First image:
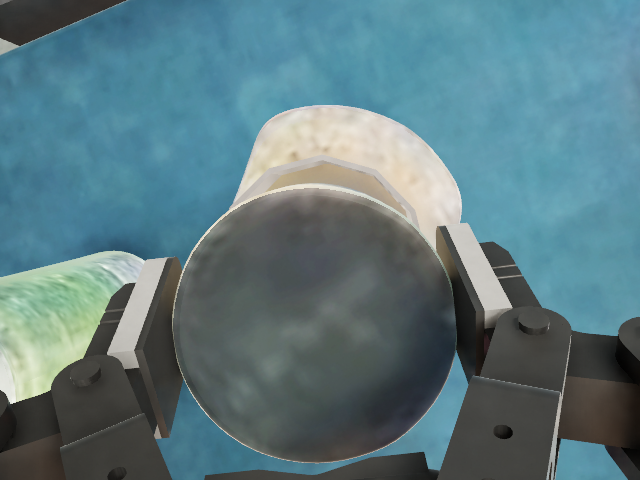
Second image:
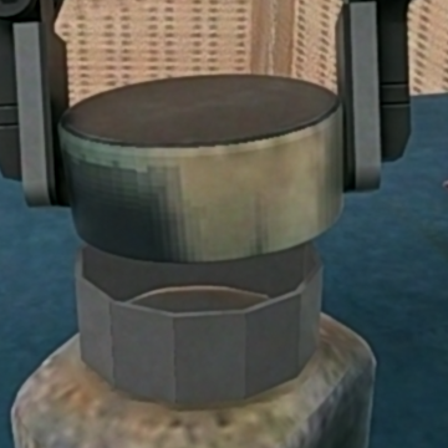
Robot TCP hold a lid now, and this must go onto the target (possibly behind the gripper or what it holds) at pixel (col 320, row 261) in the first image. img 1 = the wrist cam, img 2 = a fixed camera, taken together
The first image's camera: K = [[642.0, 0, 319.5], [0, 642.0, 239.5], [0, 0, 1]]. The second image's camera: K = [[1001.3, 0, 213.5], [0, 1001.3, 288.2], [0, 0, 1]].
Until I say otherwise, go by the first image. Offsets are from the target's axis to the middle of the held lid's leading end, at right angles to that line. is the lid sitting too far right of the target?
no

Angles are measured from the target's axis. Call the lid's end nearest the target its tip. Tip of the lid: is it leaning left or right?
Left.

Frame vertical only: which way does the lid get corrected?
Toward the top

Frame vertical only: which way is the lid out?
Toward the bottom

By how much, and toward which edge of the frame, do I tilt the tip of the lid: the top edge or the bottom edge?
2° toward the bottom edge
